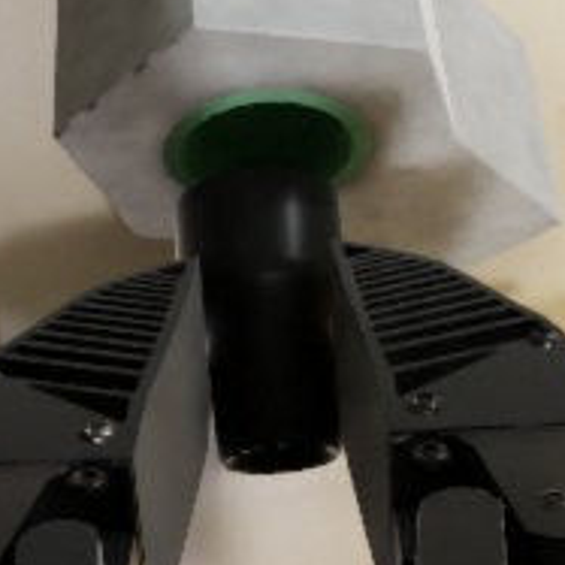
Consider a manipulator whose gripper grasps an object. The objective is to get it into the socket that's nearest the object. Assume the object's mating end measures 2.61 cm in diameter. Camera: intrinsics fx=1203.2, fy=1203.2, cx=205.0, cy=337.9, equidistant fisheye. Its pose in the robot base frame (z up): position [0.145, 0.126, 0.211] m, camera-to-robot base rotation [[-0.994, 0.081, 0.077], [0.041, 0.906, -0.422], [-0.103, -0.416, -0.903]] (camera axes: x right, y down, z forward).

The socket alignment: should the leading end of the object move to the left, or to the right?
right
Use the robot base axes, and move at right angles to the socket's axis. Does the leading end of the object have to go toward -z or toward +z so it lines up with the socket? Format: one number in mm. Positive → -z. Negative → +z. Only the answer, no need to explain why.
-5.8
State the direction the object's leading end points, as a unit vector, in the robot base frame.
[0.02, -1.00, 0.09]
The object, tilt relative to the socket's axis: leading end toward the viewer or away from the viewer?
toward
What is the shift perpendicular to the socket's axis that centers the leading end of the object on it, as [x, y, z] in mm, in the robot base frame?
[-2.5, 0.0, 5.8]
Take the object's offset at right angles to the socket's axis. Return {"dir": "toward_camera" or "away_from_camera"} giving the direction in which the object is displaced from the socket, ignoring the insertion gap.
{"dir": "away_from_camera"}
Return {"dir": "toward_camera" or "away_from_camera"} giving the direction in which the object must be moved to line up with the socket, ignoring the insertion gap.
{"dir": "toward_camera"}
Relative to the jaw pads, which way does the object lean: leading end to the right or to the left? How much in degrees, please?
2 degrees left
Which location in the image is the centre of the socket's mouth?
[267, 152]
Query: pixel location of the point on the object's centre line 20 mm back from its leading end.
[268, 324]
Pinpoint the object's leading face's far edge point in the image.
[259, 241]
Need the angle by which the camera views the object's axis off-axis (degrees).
64
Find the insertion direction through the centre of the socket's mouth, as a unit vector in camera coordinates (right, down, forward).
[-0.04, -0.91, 0.42]
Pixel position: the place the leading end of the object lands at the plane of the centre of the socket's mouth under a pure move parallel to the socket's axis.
[254, 173]
